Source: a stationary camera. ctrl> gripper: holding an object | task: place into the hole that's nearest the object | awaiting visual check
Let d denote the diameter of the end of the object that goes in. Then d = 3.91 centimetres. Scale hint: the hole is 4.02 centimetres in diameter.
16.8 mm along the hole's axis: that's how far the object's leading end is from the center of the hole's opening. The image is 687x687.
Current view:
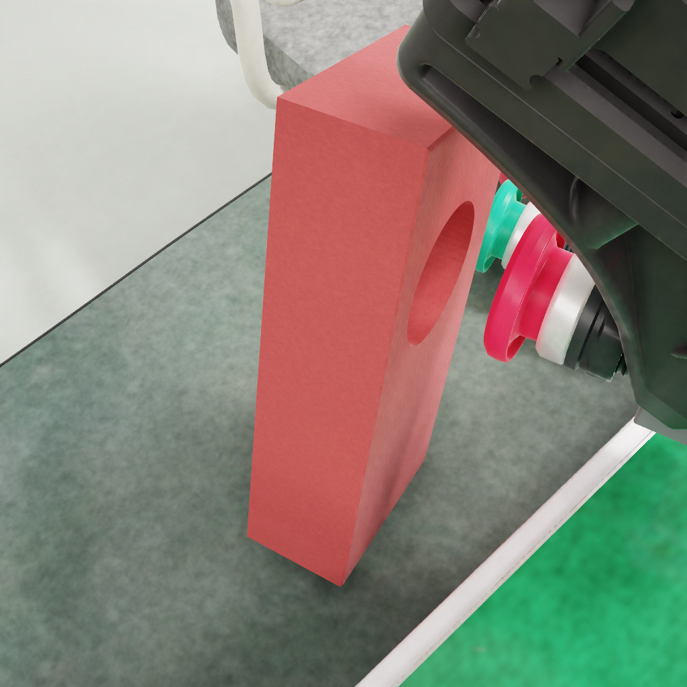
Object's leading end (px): [507, 279]
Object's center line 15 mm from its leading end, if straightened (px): [565, 301]
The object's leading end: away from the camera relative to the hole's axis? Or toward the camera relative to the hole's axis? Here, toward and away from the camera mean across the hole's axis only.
Toward
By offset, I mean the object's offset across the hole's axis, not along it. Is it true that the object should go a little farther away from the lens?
Yes
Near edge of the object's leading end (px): [496, 274]
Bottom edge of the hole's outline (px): [413, 346]
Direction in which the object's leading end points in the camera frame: [-0.87, -0.39, 0.31]
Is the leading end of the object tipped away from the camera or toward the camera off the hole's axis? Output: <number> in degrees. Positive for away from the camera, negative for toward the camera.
0.6
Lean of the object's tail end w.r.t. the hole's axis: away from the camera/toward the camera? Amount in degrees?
0.6° toward
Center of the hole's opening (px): [441, 274]
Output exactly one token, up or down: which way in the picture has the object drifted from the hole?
up
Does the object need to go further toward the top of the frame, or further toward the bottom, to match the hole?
Further toward the bottom
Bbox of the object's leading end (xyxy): [477, 212, 536, 344]
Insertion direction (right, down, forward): [-0.87, -0.38, 0.30]
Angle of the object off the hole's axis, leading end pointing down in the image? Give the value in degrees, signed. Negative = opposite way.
-0.3
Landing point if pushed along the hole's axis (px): [446, 255]
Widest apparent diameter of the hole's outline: 155 px
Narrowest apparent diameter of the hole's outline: 35 px
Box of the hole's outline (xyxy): [407, 201, 474, 346]
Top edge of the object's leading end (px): [535, 212]
